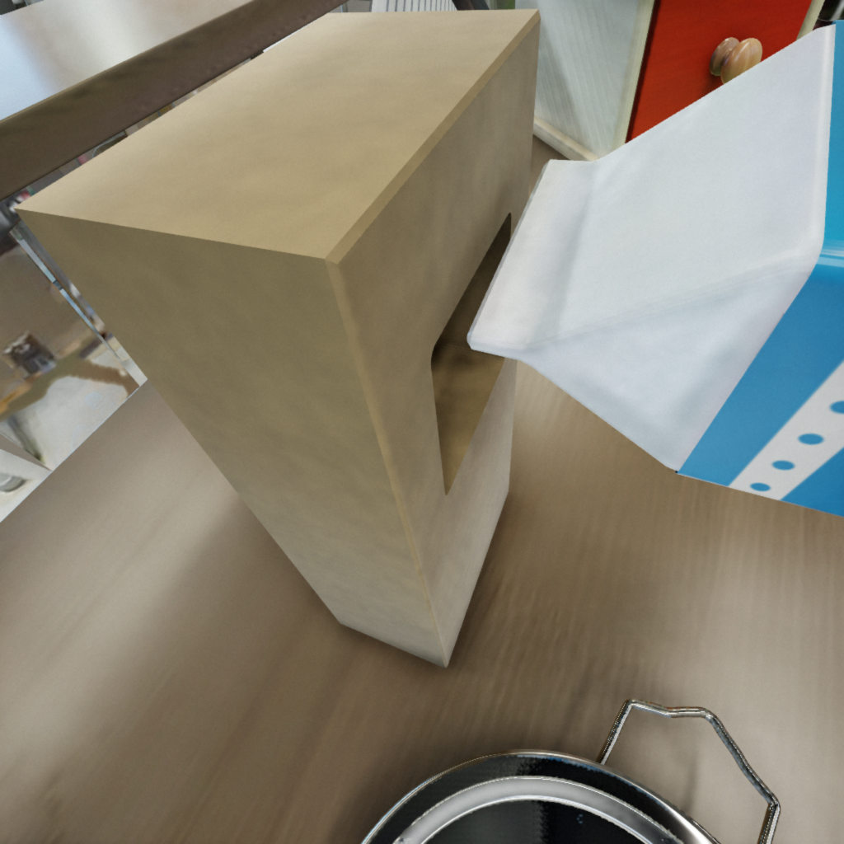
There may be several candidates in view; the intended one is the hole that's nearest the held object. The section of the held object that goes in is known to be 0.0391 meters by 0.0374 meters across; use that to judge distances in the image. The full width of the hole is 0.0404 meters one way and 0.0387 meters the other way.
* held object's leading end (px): (508, 244)
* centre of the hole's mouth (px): (477, 359)
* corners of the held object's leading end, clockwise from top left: (543, 156), (542, 174), (466, 349), (465, 334)
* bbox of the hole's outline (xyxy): [427, 206, 511, 498]
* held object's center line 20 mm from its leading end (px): (655, 265)
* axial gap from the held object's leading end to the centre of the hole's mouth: 5.2 mm
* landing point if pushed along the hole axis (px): (474, 239)
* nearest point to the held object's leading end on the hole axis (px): (504, 365)
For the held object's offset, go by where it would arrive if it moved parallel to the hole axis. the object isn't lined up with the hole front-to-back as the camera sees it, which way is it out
forward, toward the camera
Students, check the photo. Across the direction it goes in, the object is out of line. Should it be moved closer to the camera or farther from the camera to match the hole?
Farther
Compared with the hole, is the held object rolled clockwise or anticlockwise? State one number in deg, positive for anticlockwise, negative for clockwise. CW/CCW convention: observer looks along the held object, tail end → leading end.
8
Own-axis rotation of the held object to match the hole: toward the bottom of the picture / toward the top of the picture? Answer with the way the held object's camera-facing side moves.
up
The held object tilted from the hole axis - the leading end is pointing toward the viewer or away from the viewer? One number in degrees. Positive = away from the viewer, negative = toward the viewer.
0
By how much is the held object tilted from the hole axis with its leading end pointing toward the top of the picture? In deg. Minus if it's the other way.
0
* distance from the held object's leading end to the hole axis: 25.1 mm
